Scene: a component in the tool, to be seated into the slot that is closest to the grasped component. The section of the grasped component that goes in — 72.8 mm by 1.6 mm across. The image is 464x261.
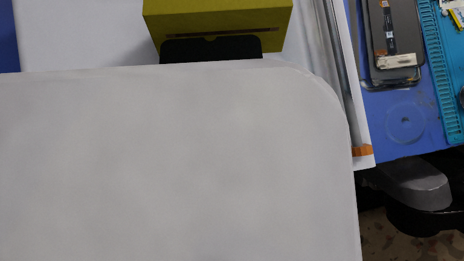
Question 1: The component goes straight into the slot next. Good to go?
No. Shift the component 9.6 mm to the right and 8.9 mm away from the viewer. Then push it straight in.
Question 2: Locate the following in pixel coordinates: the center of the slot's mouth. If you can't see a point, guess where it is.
(222, 32)
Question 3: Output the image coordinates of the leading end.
(210, 37)
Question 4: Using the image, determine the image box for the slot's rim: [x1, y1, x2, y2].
[174, 27, 269, 37]
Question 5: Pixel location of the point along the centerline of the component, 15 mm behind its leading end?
(210, 53)
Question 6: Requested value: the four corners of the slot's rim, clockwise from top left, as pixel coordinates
(174, 34), (269, 27), (269, 31), (175, 37)
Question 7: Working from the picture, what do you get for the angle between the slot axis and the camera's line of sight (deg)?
46.4 degrees
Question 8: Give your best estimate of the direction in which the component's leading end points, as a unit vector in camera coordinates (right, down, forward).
[-0.06, -0.91, 0.41]
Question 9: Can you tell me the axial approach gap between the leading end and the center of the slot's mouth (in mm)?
12.6 mm
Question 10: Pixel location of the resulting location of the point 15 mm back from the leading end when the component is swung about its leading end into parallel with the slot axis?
(211, 54)
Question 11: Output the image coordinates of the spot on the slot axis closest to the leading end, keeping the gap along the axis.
(223, 45)
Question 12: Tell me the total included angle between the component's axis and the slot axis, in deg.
1.4 degrees
